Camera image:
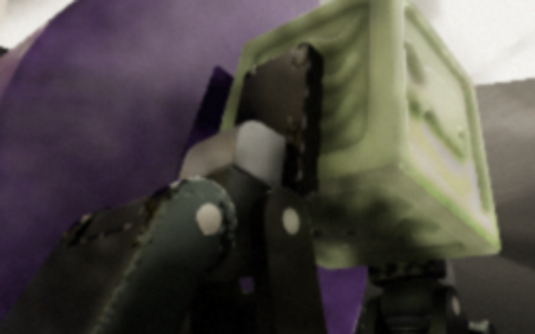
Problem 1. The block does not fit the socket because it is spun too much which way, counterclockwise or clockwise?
counterclockwise
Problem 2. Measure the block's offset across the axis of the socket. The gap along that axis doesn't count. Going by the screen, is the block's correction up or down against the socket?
The correction is down on the screen.
